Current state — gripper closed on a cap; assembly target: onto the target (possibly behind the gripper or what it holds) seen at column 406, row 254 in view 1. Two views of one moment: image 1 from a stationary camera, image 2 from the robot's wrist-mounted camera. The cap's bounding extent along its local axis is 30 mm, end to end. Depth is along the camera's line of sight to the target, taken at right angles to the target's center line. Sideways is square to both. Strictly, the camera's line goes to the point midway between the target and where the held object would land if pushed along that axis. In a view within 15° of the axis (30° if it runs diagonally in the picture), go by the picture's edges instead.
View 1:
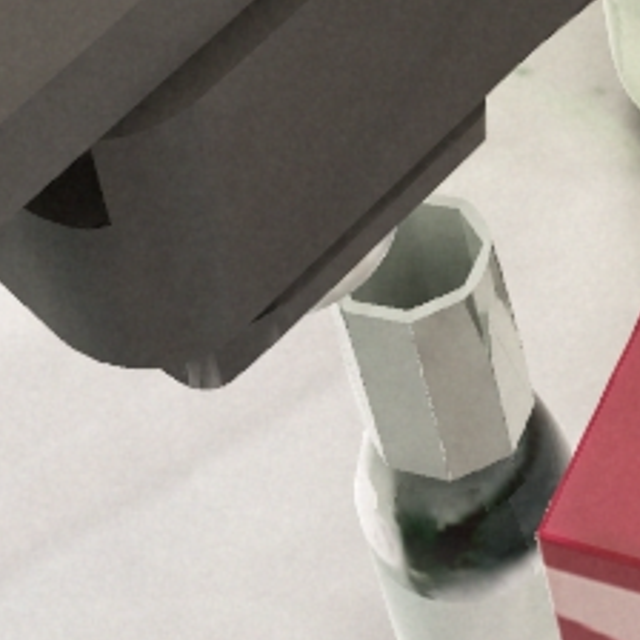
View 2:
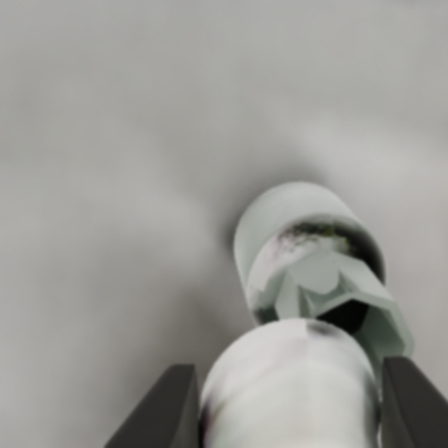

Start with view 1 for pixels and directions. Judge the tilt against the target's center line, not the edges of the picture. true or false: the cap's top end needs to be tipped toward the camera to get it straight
false
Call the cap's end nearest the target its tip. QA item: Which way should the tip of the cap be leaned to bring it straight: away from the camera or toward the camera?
The tip should be leaned 7° toward the camera.
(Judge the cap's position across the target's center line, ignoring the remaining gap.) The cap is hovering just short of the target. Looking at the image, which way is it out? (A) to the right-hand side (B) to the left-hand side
B
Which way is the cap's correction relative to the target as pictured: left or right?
Right
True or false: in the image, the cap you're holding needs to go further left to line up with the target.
False
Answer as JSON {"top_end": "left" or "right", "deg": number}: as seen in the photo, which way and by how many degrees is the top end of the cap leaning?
{"top_end": "left", "deg": 2}
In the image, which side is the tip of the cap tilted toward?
Right
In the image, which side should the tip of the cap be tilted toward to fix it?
Left
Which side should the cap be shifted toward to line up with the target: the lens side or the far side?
the far side
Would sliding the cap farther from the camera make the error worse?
No
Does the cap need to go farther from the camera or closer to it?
Farther from the camera, by 6.2 mm.
